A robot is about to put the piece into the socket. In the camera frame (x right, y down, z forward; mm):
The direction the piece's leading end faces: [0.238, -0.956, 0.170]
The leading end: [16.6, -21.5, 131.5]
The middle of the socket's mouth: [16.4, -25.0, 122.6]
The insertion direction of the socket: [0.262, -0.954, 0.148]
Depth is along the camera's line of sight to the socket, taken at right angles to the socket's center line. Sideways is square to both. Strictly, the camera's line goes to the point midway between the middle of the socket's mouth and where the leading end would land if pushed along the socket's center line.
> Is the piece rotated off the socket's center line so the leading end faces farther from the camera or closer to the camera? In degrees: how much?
Farther, 1.2°
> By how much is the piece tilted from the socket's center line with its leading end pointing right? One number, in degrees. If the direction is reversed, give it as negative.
-1.4
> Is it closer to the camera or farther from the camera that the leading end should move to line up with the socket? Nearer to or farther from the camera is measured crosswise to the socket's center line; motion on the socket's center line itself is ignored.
Closer
